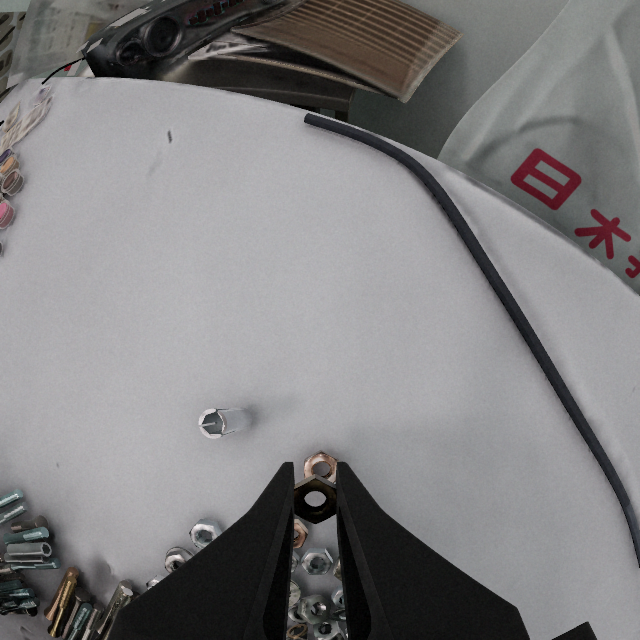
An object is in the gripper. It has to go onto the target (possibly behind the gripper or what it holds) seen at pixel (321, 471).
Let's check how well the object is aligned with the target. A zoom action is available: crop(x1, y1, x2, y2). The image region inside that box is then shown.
crop(260, 440, 370, 550)
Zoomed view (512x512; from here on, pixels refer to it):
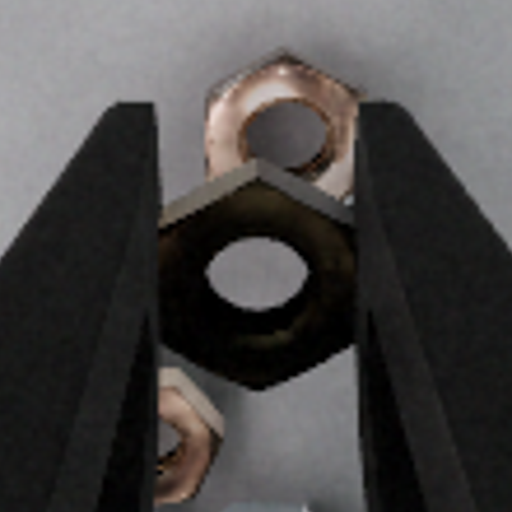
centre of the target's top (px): x=287, y=144
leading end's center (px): x=257, y=260
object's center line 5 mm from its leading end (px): x=257, y=281
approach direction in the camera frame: [-0.02, 0.25, 0.97]
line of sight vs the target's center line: 12°
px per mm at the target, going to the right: 10.3
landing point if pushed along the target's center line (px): x=256, y=161
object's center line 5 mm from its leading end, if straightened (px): x=257, y=279

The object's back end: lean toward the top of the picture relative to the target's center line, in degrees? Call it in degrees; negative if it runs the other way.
-1

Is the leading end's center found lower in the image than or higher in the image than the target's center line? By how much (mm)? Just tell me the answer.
lower, 2 mm

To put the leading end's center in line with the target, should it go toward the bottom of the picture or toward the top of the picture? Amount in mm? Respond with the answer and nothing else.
up, 2 mm
